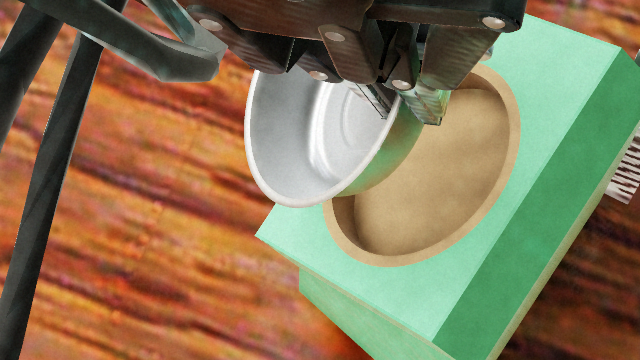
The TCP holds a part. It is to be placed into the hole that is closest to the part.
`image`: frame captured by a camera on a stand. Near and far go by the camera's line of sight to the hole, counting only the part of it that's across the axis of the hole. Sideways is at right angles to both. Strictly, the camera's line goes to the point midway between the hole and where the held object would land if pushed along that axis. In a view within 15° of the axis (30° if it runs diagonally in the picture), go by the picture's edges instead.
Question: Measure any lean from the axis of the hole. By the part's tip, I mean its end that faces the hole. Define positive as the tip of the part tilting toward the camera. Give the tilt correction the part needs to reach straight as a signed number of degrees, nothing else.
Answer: -3.6
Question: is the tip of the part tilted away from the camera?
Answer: no
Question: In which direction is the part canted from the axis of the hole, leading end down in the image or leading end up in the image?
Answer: Up
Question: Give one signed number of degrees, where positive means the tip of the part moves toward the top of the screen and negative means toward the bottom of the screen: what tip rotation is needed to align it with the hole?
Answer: -15.0
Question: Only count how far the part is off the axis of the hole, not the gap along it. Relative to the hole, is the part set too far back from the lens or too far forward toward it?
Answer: Too far forward toward the lens, 1.2 mm.
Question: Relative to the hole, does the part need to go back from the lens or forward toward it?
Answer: Back from the lens, 1.2 mm.
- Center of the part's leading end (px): [375, 106]
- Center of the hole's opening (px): [417, 160]
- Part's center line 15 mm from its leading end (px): [338, 91]
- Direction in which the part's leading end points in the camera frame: [0.76, 0.27, 0.59]
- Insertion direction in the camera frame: [0.58, 0.46, 0.68]
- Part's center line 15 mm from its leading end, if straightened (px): [347, 82]
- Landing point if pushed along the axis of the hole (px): [428, 152]
